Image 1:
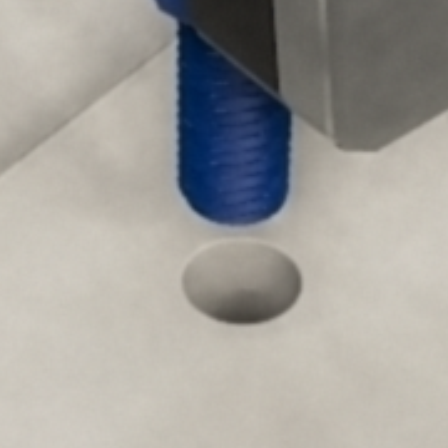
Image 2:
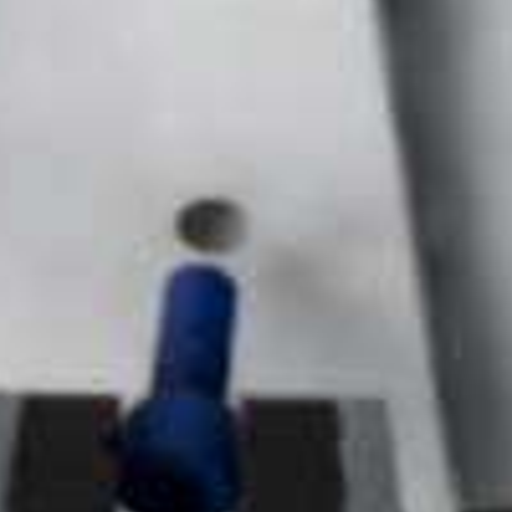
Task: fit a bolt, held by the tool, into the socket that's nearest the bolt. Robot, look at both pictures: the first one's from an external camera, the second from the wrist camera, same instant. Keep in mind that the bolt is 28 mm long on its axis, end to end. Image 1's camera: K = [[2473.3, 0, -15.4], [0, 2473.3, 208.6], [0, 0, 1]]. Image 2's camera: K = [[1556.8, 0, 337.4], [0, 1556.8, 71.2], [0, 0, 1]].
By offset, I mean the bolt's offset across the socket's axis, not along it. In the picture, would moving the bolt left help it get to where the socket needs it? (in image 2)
No
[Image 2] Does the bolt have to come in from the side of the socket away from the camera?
No
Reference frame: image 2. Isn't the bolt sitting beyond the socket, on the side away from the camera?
No
